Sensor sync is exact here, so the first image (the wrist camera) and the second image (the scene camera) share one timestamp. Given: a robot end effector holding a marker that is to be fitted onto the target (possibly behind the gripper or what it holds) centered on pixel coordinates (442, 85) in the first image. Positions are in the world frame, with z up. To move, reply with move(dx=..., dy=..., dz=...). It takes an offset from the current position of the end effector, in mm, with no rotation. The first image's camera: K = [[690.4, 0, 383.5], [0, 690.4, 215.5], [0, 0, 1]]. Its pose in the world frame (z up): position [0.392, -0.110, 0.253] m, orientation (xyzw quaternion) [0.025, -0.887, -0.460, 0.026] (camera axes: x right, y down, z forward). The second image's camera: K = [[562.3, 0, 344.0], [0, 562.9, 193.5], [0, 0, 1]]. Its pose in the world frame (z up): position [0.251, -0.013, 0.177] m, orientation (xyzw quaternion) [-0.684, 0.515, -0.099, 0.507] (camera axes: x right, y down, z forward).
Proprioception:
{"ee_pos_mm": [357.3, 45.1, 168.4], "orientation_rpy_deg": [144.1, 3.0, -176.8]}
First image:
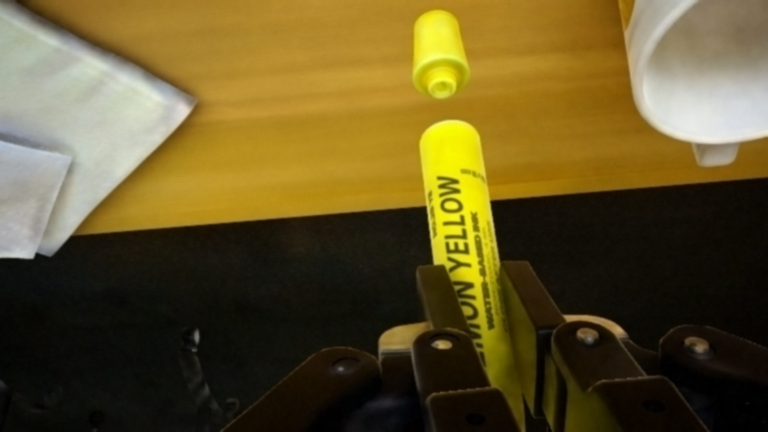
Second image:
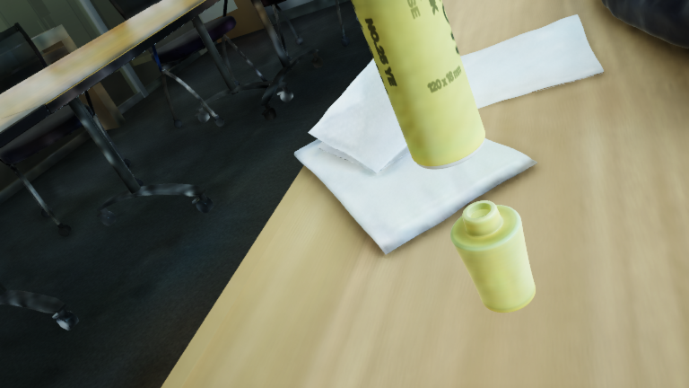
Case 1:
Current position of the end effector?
[357.3, 45.1, 168.4]
